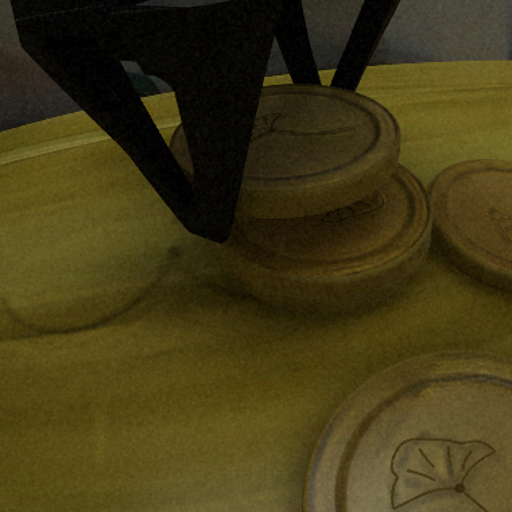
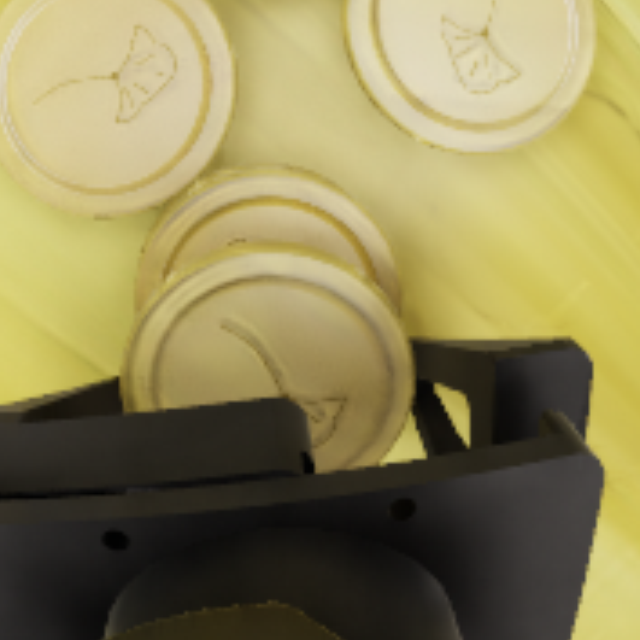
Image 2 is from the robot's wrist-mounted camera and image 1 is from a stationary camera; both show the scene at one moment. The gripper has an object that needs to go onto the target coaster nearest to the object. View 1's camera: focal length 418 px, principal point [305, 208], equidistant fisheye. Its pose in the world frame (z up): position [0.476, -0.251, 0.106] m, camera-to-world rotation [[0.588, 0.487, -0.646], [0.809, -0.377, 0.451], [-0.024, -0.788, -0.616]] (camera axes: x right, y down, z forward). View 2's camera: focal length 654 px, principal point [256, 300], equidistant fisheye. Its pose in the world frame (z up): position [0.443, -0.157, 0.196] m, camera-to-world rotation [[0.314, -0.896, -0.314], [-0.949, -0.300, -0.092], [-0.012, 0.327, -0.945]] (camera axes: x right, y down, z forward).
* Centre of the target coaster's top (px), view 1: [321, 196]
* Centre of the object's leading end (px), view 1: [285, 147]
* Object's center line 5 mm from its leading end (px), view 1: [284, 135]
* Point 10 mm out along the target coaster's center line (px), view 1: [321, 172]
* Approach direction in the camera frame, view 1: [0.02, 0.79, 0.62]
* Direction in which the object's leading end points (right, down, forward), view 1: [0.04, 0.78, 0.62]
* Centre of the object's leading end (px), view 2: [267, 378]
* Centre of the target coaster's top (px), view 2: [268, 307]
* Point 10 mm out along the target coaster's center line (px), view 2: [268, 320]
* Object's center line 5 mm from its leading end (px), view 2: [268, 386]
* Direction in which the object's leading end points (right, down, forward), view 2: [0.00, -0.34, 0.94]
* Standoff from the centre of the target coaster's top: 14.7 mm
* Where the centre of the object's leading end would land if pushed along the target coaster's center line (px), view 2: [267, 356]
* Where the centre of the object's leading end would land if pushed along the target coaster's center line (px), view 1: [287, 182]

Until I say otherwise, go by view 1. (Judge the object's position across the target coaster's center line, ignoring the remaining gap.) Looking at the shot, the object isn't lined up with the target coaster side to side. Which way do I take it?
Right

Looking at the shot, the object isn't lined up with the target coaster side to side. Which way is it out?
Left

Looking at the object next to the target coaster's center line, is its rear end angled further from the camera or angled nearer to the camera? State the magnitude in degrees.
0 degrees

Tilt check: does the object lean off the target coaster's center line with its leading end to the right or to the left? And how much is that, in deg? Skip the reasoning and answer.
1 degree right

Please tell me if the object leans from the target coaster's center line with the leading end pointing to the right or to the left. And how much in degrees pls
1 degree right

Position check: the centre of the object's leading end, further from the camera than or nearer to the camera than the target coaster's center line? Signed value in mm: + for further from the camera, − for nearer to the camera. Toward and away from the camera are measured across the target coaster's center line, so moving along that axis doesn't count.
9.4

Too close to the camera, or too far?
Too far.

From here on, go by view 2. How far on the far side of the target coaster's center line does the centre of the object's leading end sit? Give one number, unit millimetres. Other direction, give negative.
15.5

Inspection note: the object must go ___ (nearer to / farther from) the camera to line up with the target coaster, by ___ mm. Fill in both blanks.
Nearer to, 15.5 mm
